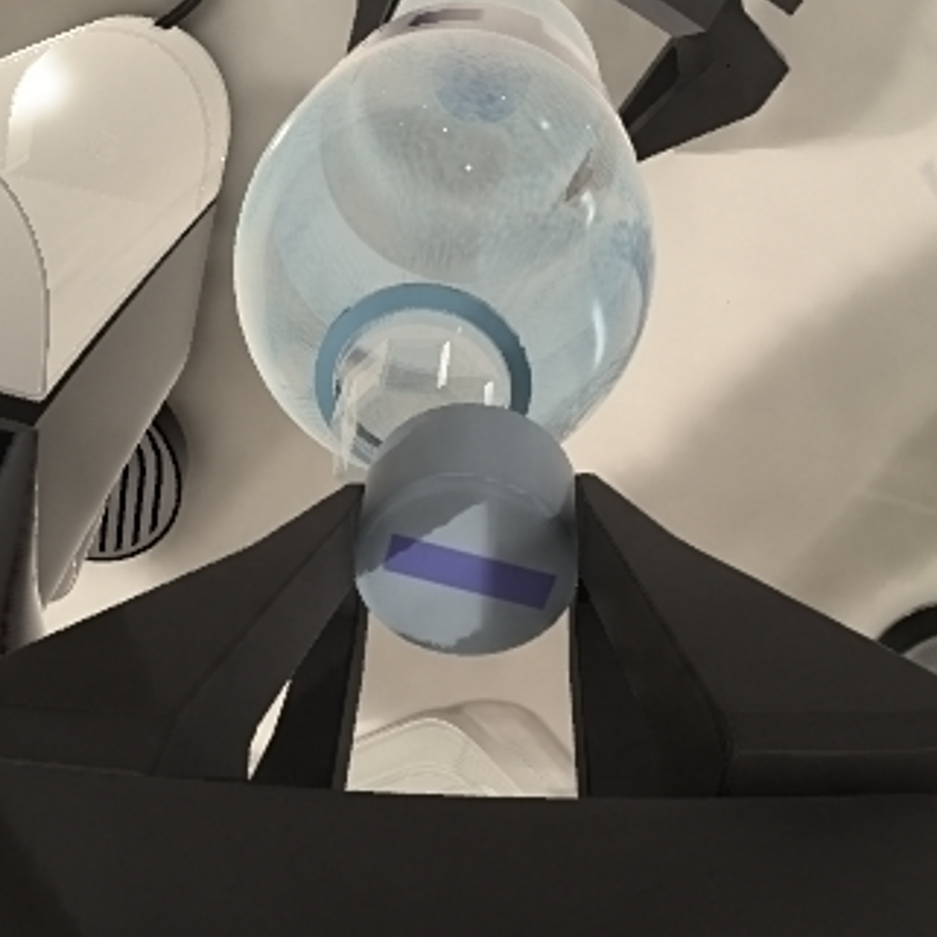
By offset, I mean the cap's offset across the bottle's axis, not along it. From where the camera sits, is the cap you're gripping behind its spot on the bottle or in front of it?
Behind
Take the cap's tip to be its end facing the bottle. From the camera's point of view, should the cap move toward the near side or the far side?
Toward the near side.
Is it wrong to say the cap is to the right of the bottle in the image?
No
